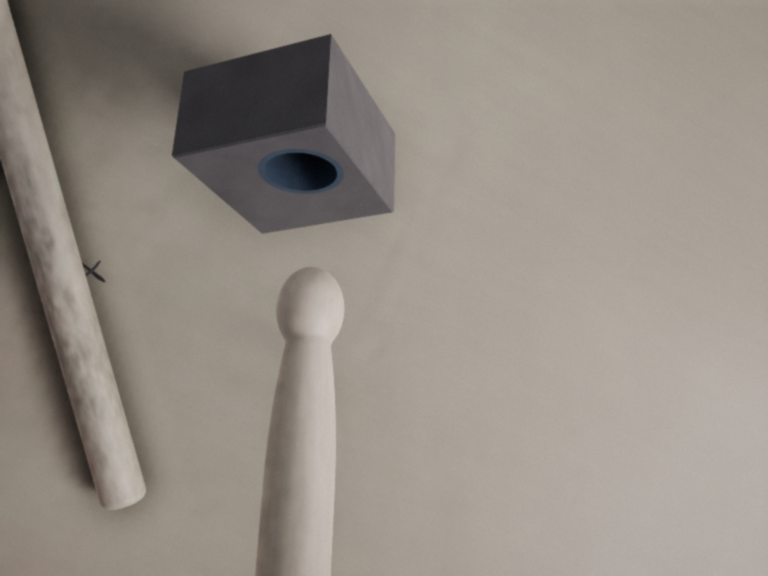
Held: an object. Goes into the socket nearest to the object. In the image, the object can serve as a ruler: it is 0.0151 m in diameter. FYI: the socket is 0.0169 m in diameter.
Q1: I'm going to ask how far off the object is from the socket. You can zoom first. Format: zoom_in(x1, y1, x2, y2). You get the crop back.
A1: zoom_in(90, 90, 510, 510)
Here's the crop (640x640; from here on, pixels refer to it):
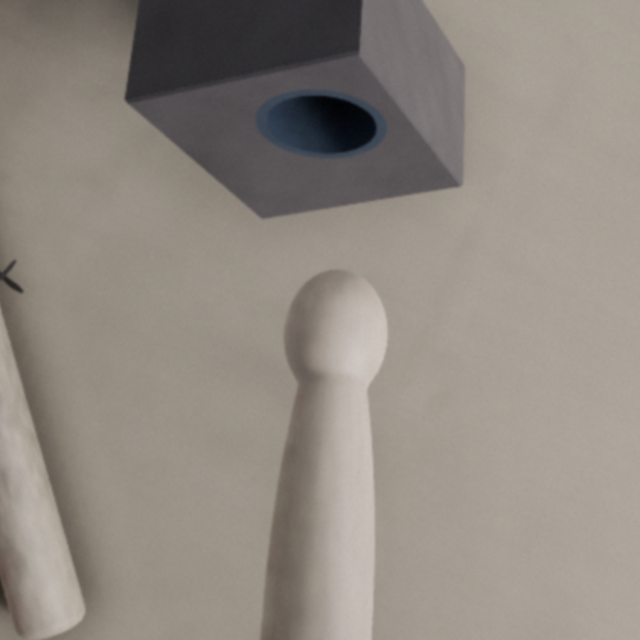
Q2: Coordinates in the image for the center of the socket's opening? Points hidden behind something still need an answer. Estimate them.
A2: (321, 125)
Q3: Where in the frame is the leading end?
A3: (339, 272)
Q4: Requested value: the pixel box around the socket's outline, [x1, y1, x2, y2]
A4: [265, 95, 376, 153]
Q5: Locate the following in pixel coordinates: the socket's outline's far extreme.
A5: (320, 153)
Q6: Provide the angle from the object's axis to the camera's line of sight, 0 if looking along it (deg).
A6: 67 degrees
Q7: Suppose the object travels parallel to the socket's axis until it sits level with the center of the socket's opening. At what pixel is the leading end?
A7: (347, 138)
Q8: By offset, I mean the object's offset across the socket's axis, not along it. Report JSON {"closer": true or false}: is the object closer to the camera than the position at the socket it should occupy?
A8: {"closer": false}
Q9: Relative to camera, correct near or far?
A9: Near
